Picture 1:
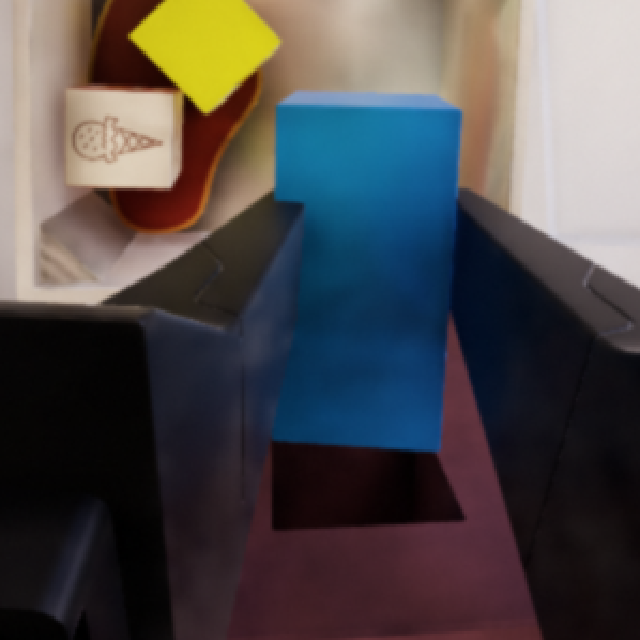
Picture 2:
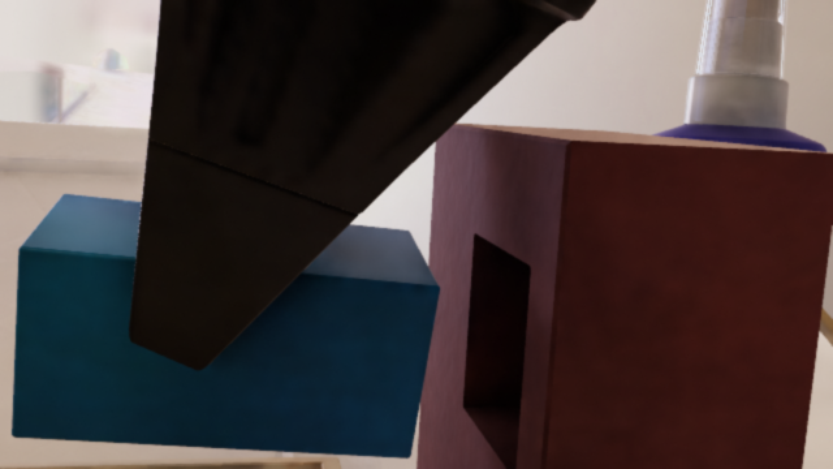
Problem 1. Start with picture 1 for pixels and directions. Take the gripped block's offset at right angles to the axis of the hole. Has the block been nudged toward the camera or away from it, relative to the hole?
Toward it
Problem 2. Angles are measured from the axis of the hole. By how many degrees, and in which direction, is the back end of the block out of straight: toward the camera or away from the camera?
4°, toward the camera
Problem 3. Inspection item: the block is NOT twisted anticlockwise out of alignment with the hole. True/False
True
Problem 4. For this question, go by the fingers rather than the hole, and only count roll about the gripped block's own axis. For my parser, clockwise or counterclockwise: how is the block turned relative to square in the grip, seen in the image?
clockwise
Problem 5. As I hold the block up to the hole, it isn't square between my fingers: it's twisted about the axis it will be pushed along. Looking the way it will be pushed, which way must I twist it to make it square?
Counterclockwise
